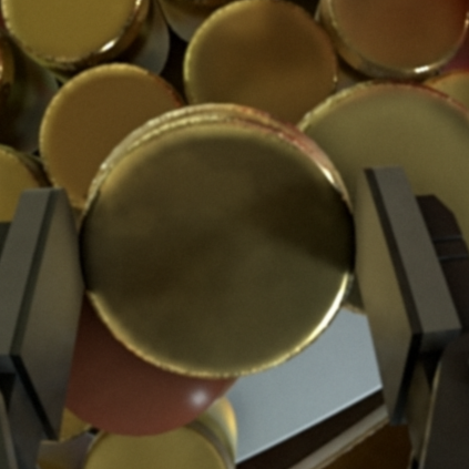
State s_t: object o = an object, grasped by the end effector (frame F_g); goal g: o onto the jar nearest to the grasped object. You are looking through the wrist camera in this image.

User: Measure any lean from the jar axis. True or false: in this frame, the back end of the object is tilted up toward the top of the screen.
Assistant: False

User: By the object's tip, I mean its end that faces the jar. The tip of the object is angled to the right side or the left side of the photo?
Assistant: It is angled to the left side.

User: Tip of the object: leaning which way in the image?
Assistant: Left

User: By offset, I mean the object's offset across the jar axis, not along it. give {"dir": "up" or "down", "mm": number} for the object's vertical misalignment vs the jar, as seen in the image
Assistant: {"dir": "up", "mm": 20.9}

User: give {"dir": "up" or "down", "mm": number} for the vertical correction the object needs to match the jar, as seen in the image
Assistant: {"dir": "down", "mm": 20.9}
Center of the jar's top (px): (132, 338)
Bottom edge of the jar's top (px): (132, 437)
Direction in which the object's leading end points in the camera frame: [0.05, -0.20, 0.98]

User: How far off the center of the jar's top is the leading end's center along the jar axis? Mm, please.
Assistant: Hard to tell when looking along the axis: roughly 0 to 13 mm. A look from the side would help.
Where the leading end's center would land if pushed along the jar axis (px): (220, 238)
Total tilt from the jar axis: 17.6°
